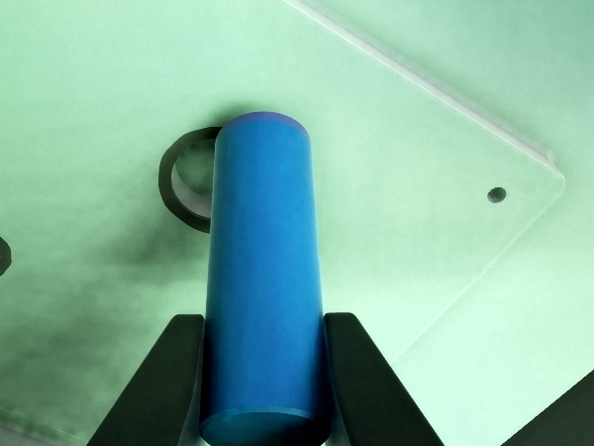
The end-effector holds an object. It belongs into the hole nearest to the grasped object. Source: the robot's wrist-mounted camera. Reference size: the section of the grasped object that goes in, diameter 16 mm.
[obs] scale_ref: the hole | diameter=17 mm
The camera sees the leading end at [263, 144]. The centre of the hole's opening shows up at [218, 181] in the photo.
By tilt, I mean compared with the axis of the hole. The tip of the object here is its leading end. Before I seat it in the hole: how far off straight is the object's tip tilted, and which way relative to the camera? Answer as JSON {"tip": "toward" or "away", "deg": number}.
{"tip": "toward", "deg": 19}
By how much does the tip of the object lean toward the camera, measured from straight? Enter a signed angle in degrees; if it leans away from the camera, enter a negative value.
19°
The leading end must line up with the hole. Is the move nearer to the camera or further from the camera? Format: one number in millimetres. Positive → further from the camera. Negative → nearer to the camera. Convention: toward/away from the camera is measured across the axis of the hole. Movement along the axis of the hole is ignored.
9
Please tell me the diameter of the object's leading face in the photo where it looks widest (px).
95 px
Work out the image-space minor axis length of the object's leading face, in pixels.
67 px
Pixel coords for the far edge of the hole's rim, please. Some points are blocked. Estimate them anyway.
[219, 221]
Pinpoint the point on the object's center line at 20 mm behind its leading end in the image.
[263, 241]
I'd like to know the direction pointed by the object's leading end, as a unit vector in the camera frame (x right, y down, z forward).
[0.01, -0.78, 0.63]
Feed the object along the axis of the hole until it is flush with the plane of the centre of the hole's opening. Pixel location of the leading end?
[262, 135]
